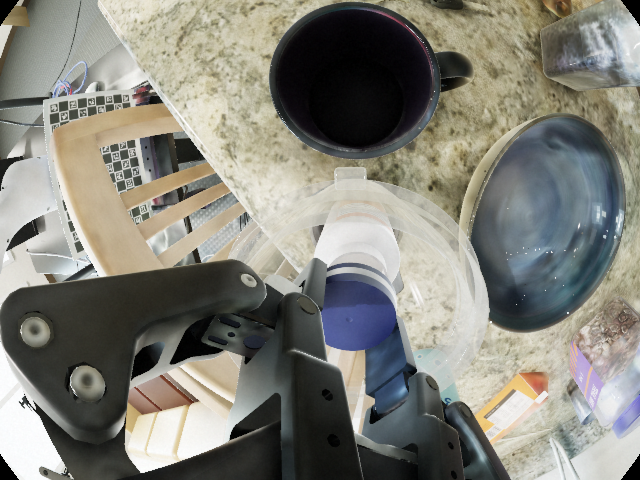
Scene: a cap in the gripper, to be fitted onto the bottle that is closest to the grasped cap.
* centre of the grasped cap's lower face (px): (351, 300)
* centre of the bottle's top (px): (356, 280)
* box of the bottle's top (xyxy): [325, 251, 387, 305]
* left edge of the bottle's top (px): (325, 279)
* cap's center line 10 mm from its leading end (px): (350, 314)
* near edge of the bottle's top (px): (357, 251)
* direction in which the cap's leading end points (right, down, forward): [0.18, -0.40, 0.90]
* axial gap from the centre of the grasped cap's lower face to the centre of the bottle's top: 16.1 mm
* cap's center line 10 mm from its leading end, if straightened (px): (351, 313)
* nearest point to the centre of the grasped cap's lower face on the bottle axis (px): (355, 298)
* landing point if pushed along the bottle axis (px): (353, 282)
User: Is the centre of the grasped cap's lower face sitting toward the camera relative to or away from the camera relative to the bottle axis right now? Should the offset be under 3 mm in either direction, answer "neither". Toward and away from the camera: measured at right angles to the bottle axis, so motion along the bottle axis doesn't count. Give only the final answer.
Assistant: neither
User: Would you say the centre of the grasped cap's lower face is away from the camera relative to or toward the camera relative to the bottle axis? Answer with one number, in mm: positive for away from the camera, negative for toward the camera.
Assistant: 1.5
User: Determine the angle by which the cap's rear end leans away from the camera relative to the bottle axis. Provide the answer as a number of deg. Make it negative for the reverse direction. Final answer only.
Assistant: 2
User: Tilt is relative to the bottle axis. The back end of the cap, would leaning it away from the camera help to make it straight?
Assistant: No
